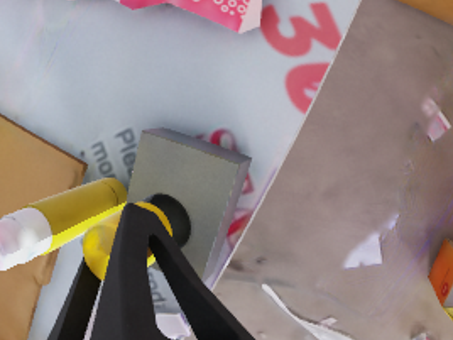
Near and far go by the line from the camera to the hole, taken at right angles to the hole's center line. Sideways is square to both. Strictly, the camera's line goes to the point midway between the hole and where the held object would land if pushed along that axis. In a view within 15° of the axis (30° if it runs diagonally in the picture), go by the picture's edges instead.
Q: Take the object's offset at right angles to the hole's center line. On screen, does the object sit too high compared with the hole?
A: Yes
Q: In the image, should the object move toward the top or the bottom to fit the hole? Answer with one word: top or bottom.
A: bottom
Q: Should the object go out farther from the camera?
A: Yes
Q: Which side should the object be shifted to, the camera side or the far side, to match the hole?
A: The far side, 6.2 mm.
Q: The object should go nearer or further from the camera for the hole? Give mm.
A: Further, 6.2 mm.
